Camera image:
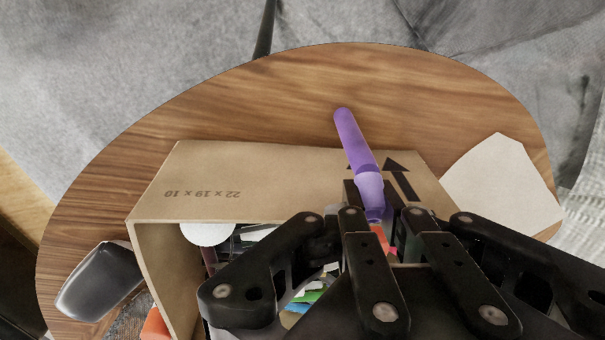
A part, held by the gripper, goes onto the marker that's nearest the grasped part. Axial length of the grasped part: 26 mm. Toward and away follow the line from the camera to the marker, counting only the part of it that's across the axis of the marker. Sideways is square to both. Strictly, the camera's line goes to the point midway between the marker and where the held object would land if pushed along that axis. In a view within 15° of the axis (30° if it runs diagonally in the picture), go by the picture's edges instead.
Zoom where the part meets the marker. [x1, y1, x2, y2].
[280, 100, 430, 250]
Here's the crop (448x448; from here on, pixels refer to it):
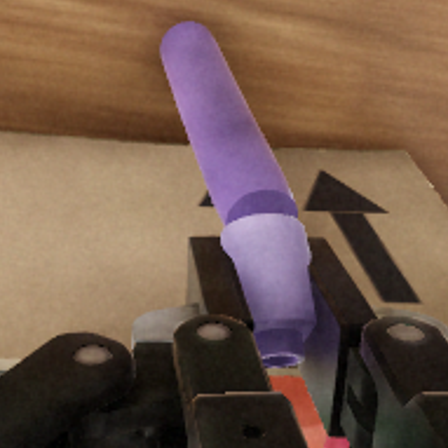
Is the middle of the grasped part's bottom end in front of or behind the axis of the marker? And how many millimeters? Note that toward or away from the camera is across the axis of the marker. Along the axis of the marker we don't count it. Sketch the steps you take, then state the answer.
Leading end at (261, 230), marker at (261, 219)
Gap along the axis ≈ 15.3 mm
Pushed straight on, it lands at (244, 187)
Its miss has a component of 36.3 px toward the viewer
Scale that way ≈ 3.79 px/mm
Offset = 36.3 / 3.79 = 9.6 mm
So: in front, 9.6 mm
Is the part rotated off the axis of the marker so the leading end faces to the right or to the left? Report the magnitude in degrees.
right, 13 deg
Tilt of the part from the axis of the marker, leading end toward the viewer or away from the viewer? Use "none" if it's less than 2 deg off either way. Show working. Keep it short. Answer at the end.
If it were straight, the part would be seen about 39° from end-on
It's seen about 65° from end-on
Its rear end leans 65 - 39 = 26° away from the viewer, so its leading end points toward the viewer
So: toward
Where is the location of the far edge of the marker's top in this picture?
(272, 246)
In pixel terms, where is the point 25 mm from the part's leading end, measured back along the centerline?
(276, 356)
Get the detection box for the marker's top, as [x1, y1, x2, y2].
[225, 189, 298, 248]
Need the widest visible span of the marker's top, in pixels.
74 px
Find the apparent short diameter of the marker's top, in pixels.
57 px
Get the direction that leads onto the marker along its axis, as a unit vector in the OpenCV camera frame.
[-0.04, -0.57, 0.82]
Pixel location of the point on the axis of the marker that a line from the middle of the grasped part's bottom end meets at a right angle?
(279, 264)
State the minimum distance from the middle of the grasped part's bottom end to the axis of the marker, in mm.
9.6 mm
